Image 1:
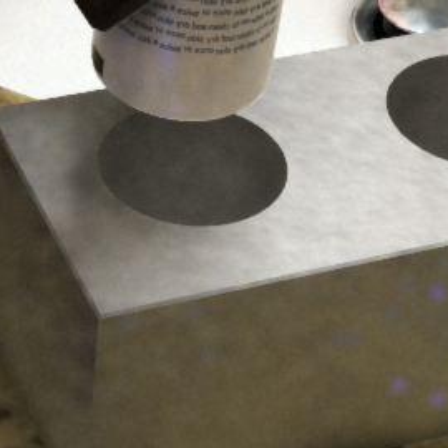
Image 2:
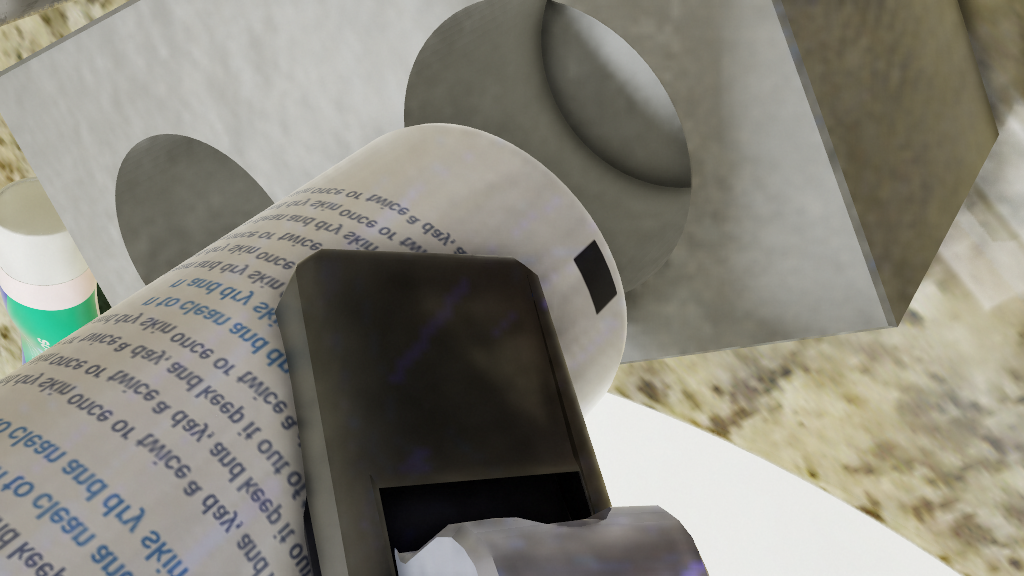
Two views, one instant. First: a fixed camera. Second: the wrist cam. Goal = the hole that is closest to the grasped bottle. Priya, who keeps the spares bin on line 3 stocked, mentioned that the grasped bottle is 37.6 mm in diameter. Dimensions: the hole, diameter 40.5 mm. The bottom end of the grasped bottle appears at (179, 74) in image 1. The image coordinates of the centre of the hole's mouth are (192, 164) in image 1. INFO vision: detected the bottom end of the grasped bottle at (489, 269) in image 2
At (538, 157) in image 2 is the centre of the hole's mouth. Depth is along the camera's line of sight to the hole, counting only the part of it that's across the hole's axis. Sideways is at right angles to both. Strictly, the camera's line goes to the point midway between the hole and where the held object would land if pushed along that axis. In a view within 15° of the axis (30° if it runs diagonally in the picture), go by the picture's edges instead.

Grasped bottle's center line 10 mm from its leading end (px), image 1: (184, 35)
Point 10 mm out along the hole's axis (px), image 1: (196, 127)
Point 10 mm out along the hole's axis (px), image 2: (497, 190)
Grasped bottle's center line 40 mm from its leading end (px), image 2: (238, 485)
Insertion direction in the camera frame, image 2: [0.50, -0.46, 0.73]
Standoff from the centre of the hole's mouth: 20.0 mm
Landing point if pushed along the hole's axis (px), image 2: (572, 196)
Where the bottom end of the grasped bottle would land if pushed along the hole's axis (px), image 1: (172, 149)

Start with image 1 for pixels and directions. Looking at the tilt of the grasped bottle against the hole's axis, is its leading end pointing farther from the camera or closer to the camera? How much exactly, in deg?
Closer, 2.1°

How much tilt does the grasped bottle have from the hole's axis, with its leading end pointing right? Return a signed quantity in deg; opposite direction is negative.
-2.4

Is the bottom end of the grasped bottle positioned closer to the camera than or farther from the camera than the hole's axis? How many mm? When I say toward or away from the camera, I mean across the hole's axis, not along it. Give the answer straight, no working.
Farther, 4.3 mm

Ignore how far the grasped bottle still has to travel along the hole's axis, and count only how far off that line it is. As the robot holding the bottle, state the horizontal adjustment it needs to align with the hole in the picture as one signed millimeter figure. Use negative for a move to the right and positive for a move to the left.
-4.7 mm
